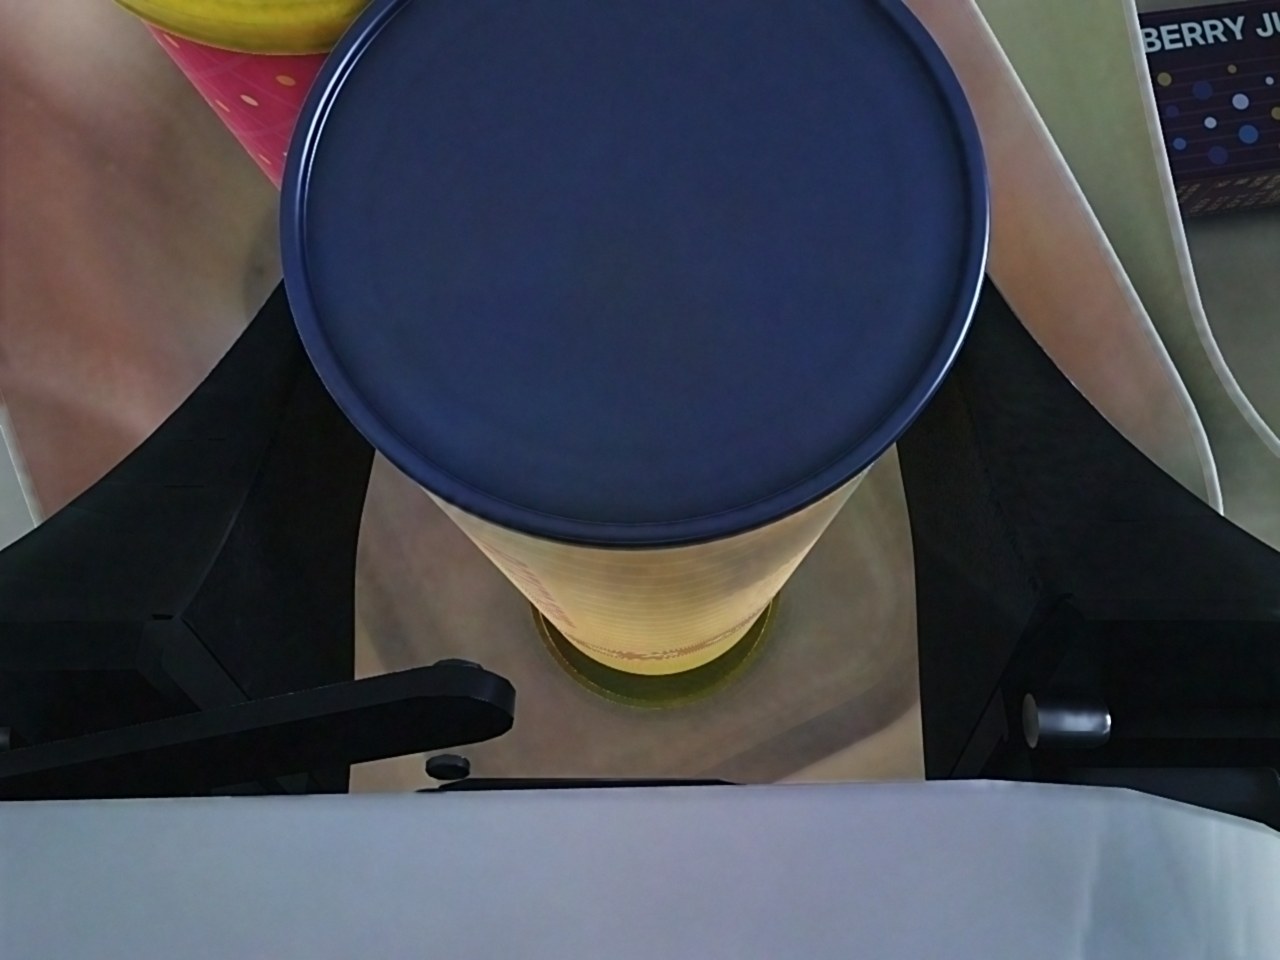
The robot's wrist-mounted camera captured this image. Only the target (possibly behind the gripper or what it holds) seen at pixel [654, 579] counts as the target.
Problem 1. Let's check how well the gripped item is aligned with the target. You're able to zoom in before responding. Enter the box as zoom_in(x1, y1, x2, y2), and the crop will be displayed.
zoom_in(290, 130, 1040, 880)
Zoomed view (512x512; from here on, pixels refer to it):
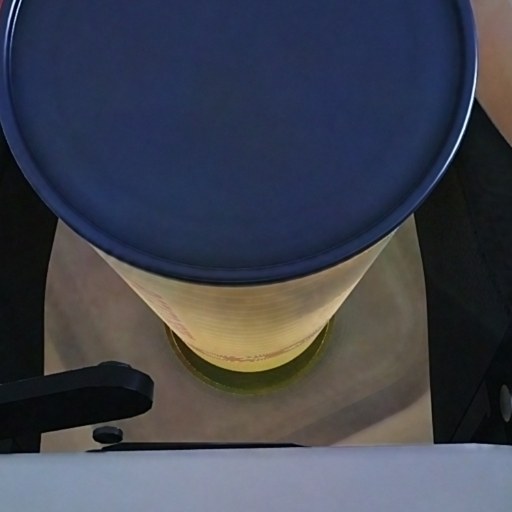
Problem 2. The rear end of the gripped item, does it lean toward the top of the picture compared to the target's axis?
Yes
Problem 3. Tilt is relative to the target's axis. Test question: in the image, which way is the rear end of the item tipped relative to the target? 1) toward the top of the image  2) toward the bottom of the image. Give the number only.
1
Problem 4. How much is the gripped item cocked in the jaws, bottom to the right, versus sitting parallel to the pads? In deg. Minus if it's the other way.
-1
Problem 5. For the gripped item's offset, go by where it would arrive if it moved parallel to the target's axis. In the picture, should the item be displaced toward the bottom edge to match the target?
Yes
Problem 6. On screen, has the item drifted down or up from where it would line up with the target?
Up
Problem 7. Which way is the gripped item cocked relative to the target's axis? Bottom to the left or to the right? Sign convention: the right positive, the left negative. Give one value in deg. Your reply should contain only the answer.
-1
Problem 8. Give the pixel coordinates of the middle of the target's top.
(248, 307)
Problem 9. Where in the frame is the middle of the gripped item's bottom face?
(248, 287)
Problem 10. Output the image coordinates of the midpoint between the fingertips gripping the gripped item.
(232, 89)
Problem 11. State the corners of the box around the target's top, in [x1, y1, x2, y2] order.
[163, 222, 334, 394]
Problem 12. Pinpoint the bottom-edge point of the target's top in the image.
(248, 395)
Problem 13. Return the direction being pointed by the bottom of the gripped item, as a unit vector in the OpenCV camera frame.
[0.02, 0.23, 0.97]
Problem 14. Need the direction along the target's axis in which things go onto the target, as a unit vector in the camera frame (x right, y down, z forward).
[0.04, 0.18, 0.98]
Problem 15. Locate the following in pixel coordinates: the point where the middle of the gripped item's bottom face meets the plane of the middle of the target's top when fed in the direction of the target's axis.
(248, 290)
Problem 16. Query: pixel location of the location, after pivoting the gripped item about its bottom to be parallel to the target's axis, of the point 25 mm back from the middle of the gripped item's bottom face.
(246, 279)
